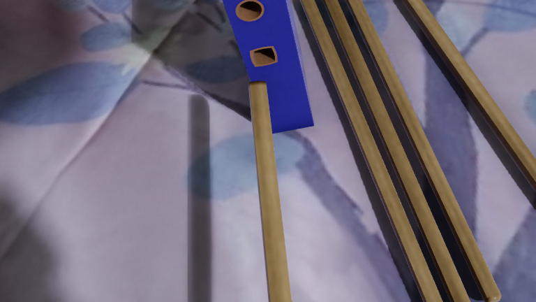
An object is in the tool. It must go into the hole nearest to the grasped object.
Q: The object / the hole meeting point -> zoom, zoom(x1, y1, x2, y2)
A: zoom(200, 10, 330, 140)
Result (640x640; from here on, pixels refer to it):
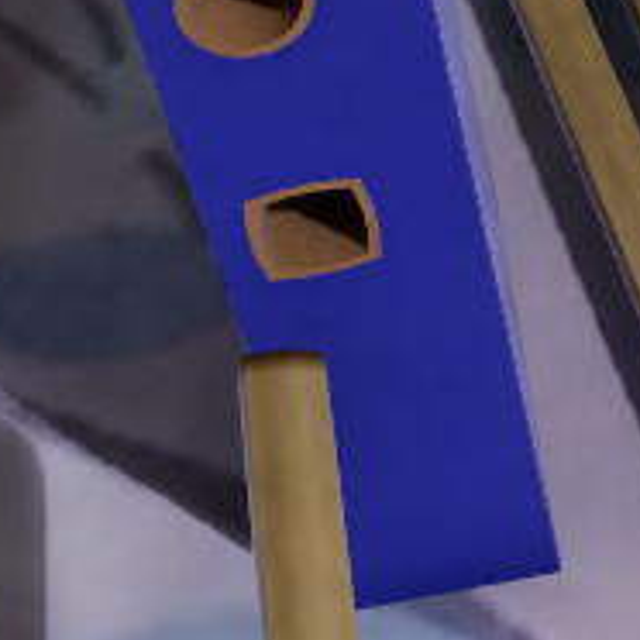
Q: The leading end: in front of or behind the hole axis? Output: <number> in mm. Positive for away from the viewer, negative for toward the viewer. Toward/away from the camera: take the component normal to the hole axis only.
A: 3.6
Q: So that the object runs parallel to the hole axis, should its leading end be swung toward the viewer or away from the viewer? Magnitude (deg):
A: 1 degree toward
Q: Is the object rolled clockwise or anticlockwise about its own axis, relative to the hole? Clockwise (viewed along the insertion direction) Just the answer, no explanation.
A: Clockwise
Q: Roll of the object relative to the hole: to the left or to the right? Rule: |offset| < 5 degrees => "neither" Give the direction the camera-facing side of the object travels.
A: Right
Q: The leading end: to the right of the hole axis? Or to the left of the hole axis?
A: Left
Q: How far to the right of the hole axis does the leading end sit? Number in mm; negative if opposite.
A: -3.2
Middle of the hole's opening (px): x=313, y=230
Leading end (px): x=281, y=371
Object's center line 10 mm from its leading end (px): x=293, y=487
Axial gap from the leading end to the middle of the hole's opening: 8.9 mm
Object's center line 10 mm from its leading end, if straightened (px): x=294, y=490
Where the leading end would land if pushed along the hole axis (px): x=270, y=272
